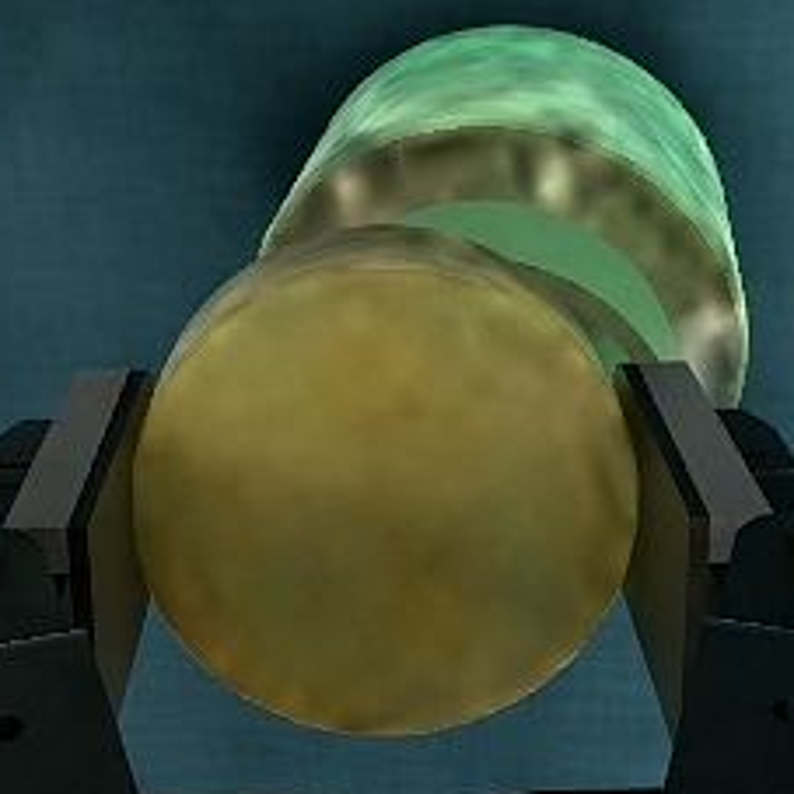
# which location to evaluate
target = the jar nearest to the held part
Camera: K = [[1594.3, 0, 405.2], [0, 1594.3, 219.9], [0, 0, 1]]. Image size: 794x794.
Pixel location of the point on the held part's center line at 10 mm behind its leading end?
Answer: [384, 490]
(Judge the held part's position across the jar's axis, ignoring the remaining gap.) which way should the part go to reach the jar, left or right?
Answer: right
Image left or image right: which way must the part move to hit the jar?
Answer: Image right
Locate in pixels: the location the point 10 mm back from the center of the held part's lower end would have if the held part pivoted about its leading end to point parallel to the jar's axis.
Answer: [368, 510]
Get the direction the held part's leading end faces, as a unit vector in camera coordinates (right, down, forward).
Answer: [-0.02, -0.24, 0.97]
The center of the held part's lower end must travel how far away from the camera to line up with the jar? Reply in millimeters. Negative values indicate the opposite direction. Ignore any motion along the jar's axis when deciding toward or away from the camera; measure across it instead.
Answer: 1.5
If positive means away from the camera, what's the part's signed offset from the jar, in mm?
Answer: -1.5 mm
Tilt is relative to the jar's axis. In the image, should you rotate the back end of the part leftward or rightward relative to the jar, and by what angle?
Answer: Leftward, 7°
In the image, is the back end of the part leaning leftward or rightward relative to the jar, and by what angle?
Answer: Rightward, 7°
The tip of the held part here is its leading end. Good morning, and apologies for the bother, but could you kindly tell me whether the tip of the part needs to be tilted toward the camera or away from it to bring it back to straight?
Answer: Toward
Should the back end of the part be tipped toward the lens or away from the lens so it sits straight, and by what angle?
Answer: Away from the lens, 14°
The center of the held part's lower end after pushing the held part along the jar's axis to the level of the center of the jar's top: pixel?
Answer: [396, 402]
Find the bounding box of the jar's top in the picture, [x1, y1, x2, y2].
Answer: [282, 255, 680, 592]
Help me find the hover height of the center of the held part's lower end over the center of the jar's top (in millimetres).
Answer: 9.0
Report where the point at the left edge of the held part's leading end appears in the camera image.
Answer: [152, 409]
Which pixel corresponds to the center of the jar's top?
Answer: [477, 432]
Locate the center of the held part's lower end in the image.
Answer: [383, 450]
